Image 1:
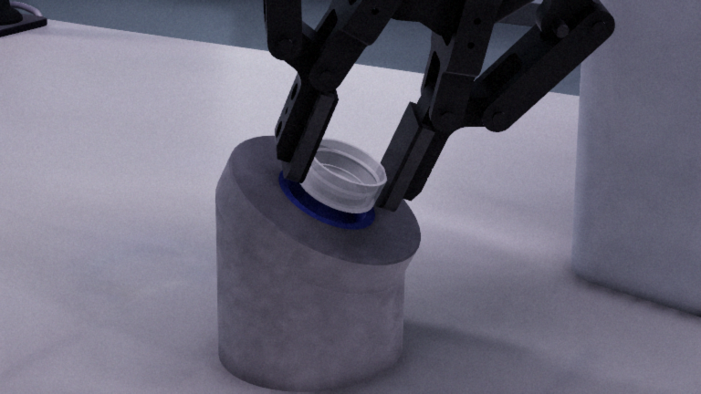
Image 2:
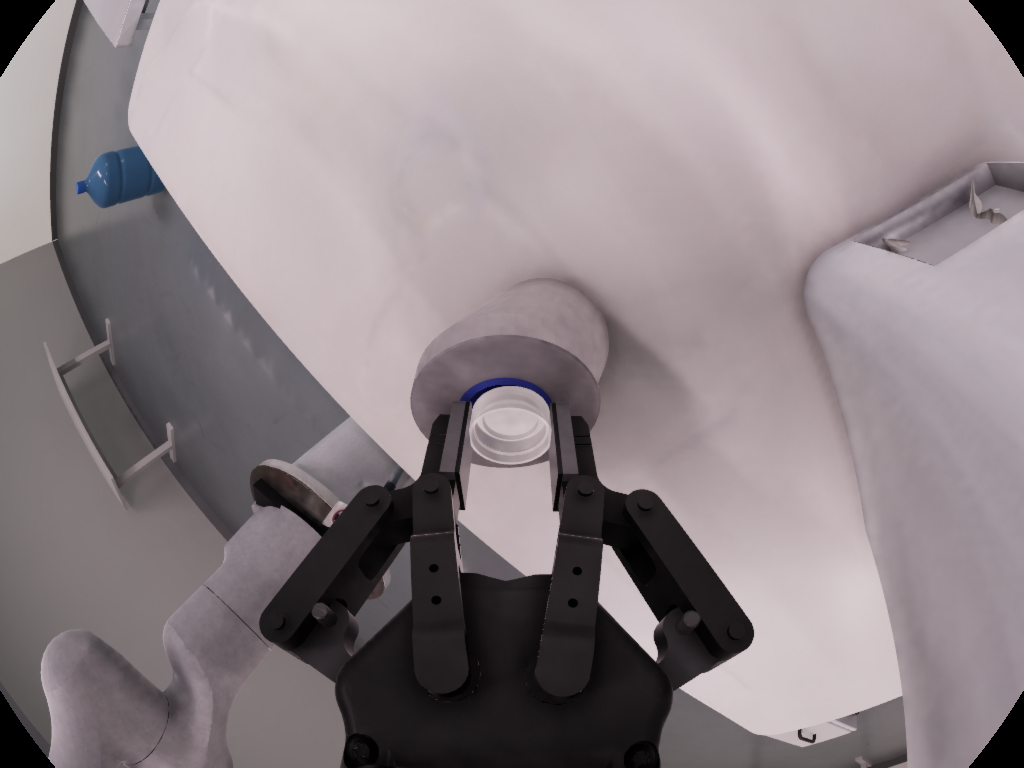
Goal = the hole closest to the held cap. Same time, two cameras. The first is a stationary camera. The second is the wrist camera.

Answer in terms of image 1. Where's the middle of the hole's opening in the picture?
(327, 196)
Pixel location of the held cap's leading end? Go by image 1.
(334, 190)
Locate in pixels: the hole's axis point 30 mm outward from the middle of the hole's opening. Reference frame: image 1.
(360, 131)
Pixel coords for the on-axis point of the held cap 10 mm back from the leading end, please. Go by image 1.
(345, 168)
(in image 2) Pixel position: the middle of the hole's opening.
(505, 413)
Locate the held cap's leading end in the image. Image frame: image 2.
(510, 414)
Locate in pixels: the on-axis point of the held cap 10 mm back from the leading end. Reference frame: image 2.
(510, 432)
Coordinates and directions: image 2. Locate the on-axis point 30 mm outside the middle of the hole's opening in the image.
(505, 473)
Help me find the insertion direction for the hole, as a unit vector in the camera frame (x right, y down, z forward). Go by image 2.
[-0.01, -0.68, 0.73]
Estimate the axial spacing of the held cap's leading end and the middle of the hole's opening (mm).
2
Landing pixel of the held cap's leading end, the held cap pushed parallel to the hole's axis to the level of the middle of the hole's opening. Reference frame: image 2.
(510, 410)
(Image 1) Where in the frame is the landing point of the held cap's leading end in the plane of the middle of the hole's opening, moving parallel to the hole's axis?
(332, 195)
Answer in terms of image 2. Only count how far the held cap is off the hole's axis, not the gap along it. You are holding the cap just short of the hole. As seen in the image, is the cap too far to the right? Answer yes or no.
Yes
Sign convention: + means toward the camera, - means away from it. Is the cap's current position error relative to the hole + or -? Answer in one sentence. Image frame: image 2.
The error is +.
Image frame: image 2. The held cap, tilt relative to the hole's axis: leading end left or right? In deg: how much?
1° right
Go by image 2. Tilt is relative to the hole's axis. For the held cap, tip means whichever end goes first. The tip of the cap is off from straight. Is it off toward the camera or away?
away
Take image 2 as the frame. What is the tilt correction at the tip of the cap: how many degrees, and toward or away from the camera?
3° toward the camera
